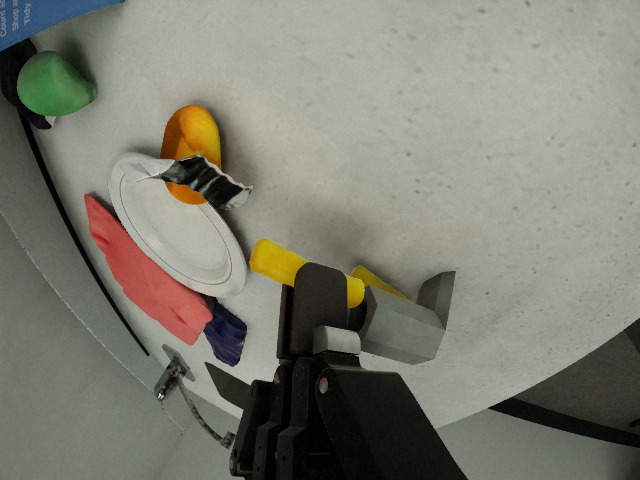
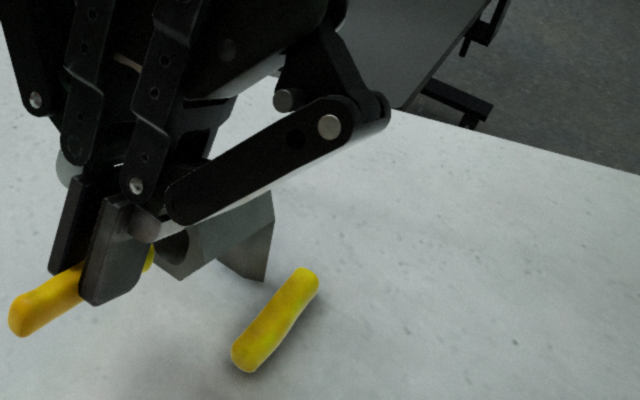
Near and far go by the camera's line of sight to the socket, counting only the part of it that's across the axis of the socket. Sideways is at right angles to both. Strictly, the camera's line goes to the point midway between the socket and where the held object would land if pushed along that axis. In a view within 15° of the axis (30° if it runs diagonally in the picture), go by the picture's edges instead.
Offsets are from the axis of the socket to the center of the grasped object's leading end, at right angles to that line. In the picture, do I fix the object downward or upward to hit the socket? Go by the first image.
Fix it downward in the picture.
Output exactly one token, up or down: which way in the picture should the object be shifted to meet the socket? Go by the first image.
down
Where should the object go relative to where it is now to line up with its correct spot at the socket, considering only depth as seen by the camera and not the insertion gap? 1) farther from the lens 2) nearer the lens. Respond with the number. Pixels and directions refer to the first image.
1
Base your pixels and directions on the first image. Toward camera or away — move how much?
2.0 mm away from the camera.
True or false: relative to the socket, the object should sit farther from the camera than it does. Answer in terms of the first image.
True
